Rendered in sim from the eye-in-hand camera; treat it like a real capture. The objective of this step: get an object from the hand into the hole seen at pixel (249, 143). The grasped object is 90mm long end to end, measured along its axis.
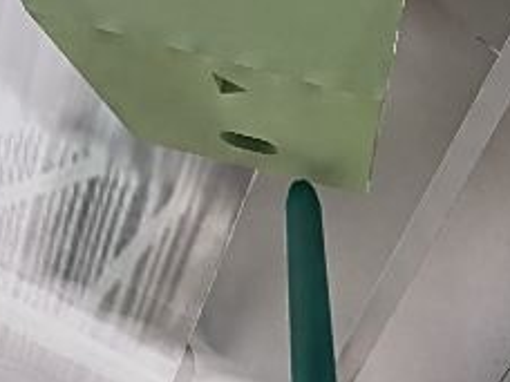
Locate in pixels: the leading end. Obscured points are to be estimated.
(301, 182)
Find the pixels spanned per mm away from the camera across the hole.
2.9
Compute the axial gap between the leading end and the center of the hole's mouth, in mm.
1.9
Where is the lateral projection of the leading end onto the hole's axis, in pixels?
(247, 159)
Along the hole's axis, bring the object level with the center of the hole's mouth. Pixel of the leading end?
(303, 167)
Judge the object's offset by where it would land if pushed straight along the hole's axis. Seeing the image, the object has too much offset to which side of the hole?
The right
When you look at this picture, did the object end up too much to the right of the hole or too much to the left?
right
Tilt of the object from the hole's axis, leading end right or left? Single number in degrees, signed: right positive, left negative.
-14
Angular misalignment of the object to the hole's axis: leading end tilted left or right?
left
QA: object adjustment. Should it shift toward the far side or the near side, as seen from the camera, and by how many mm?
Near side, 2.8 mm
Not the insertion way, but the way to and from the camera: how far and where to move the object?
2.8 mm closer to the camera
